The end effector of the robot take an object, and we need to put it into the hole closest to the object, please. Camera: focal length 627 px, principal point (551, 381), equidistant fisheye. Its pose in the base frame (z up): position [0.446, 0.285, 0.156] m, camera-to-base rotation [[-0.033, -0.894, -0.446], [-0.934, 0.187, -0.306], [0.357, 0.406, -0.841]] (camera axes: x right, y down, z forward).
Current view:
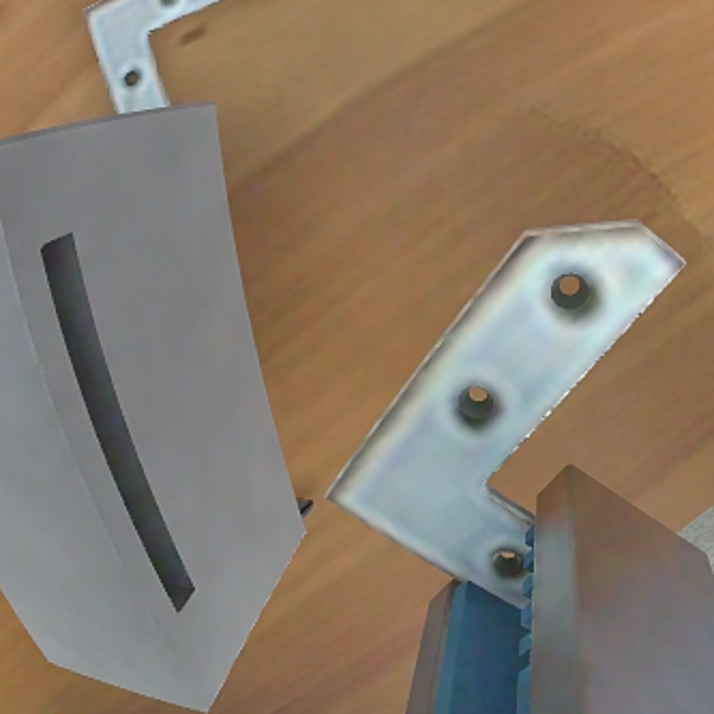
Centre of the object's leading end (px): (325, 493)
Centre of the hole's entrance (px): (118, 446)
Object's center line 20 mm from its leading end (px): (493, 484)
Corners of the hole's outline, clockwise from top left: (39, 245), (72, 231), (195, 589), (178, 615)
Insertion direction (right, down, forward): [-1.00, 0.00, 0.08]
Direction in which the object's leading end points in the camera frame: [-0.99, 0.09, 0.07]
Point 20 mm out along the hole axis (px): (245, 455)
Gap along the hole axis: 27 mm
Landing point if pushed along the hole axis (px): (151, 479)
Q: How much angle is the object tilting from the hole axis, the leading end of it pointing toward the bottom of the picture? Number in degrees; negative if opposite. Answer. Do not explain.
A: 5
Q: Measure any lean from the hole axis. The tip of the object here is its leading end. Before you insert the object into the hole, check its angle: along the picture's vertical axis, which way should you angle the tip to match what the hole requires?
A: Up
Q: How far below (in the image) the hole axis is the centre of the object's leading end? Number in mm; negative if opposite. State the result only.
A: 4
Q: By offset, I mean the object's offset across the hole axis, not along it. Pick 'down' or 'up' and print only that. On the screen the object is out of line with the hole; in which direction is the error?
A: down
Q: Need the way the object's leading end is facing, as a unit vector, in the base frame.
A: [-0.08, 0.92, -0.38]
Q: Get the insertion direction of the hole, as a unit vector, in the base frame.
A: [0.00, 0.91, -0.42]
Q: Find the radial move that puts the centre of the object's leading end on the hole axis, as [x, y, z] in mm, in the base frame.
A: [7.2, 1.5, 3.2]
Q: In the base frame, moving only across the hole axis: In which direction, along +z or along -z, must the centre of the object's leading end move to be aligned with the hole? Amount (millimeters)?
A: 3 mm +z
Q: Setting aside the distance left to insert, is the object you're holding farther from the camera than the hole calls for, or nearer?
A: Farther
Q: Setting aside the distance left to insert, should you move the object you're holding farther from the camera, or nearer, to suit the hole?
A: Nearer
